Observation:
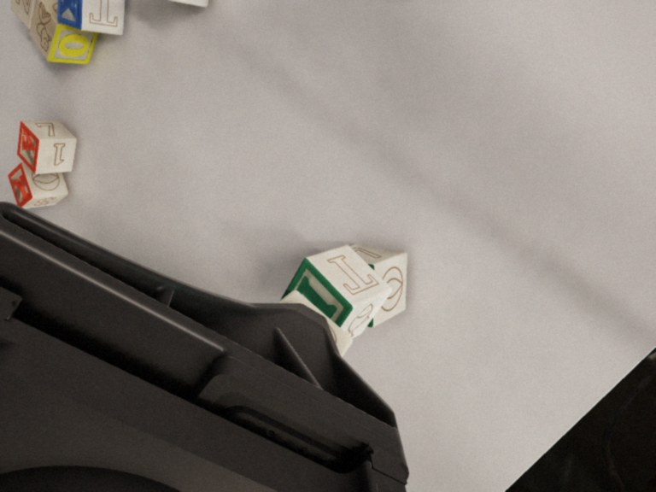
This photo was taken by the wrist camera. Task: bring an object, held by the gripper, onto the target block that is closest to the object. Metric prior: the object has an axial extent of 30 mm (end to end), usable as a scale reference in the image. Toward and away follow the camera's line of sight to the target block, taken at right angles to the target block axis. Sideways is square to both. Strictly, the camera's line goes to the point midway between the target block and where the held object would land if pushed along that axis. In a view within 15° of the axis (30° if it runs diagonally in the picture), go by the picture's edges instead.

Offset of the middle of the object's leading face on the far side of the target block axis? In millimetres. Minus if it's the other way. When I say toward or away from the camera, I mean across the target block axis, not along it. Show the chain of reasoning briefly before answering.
Leading end at [302, 340], target block at [312, 307]
Gap along the axis ≈ 12.9 mm
Pushed straight on, it lands at [323, 329]
Its miss has a component of 0.6 px towards the camera
Scale that way ≈ 1.78 px/mm
Offset = 0.6 / 1.78 = 0.3 mm
So: -0.3
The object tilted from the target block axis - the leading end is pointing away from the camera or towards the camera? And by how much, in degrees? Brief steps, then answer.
Leading end at [302, 340]
10 mm back along its center line: [294, 349]
If it were straight, that would be at [285, 348]
The difference has a component of 6.1 px towards the camera
At about 1.83 px/mm, that's 6.1 / 1.83 = 3.3 mm
Its rear end leans asin(3.3 / 10) = 19° that way, so its leading end points away from the camera
So: away, 19°
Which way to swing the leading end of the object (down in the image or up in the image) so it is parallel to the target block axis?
down
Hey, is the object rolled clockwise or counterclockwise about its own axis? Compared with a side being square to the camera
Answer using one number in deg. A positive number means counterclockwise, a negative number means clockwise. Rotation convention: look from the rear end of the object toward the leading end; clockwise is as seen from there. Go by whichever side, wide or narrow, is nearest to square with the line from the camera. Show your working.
Across its leading end, its midline runs from [273, 314] to [331, 365]
Square to the camera, that would run from [274, 313] to [330, 366]
So it's rolled about 2° counterclockwise
So: 2
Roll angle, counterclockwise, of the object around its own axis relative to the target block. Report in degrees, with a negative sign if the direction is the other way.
-3
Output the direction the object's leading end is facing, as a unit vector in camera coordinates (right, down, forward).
[0.28, -0.19, 0.94]
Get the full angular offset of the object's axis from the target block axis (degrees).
22°
